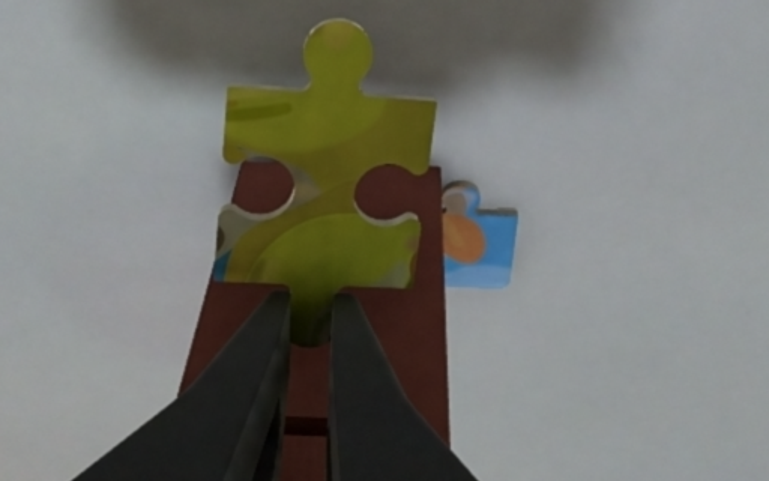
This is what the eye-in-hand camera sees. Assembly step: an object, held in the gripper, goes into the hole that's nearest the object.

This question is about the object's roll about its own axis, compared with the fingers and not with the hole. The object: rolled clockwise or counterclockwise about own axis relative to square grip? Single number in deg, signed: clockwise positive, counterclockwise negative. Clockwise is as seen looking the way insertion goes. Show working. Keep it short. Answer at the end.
Across its leading end, its midline runs from (285, 343) to (331, 344)
Square in the fingers, that would run from (285, 341) to (331, 345)
So it's rolled about 5° counterclockwise
=> -5
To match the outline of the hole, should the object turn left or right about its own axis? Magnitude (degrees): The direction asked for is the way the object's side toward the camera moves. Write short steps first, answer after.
Across its leading end, its midline runs from (285, 343) to (331, 344)
Matched to the hole, that would run from (285, 341) to (331, 346)
So it's rolled about 8° right
=> Left, 8°
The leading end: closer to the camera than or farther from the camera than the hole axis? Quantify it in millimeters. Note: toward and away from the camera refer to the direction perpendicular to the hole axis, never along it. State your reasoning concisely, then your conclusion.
Leading end at (308, 343), hole at (316, 426)
Gap along the axis ≈ 27.9 mm
Pushed straight in, it lands at (319, 436)
Its miss has a component of 10.3 px closer to the camera
Scale that way ≈ 5.87 px/mm
Offset = 10.3 / 5.87 = 1.8 mm
=> Closer, 1.8 mm
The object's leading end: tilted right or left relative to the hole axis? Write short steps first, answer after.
Leading end at (308, 343)
30 mm back along its center line: (327, 156)
If it were straight, that would be at (292, 208)
The difference has a component of 43.5 px right
At about 7.47 px/mm, that's 43.5 / 7.47 = 5.8 mm
Its rear end leans asin(5.8 / 30) = 11° that way, so its leading end points left
=> Left
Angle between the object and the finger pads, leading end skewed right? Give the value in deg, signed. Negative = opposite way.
-3
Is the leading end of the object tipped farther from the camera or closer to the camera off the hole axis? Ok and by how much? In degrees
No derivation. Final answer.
Closer, 22°
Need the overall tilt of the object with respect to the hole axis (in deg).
24°
